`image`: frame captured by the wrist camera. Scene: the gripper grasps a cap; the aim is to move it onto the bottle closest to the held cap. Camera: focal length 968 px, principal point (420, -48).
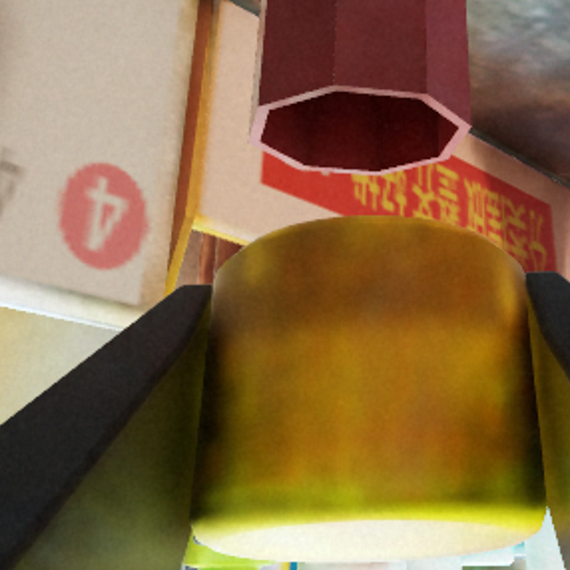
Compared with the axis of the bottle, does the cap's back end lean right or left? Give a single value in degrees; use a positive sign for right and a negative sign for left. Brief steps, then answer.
Leading end at (370, 268)
20 mm back along its center line: (370, 468)
If it were straight, that would be at (367, 470)
The difference has a component of 1.9 px right
At about 10.04 px/mm, that's 1.9 / 10.04 = 0.2 mm
Its back end leans asin(0.2 / 20) = 1° that way, so its leading end points left
Final answer: 1

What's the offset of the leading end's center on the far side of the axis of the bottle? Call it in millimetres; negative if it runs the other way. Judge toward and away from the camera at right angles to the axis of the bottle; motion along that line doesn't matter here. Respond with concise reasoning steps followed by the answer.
Leading end at (370, 268), bottle at (358, 134)
Gap along the axis ≈ 18.4 mm
Pushed straight on, it lands at (372, 116)
Its miss has a component of 18.6 px to the near side
Scale that way ≈ 3.28 px/mm
Offset = 18.6 / 3.28 = 5.7 mm
Final answer: -5.7

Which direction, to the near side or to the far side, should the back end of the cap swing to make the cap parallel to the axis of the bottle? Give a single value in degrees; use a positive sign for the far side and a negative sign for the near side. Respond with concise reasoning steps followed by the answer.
If it were straight, the cap would be seen about 74° from end-on
It's seen about 70° from end-on
Its back end leans 74 - 70 = 4° to the near side, so its leading end points to the far side
Final answer: 4

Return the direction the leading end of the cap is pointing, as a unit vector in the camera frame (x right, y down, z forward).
[-0.03, -0.79, 0.61]

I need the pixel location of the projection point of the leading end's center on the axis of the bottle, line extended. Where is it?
(355, 282)
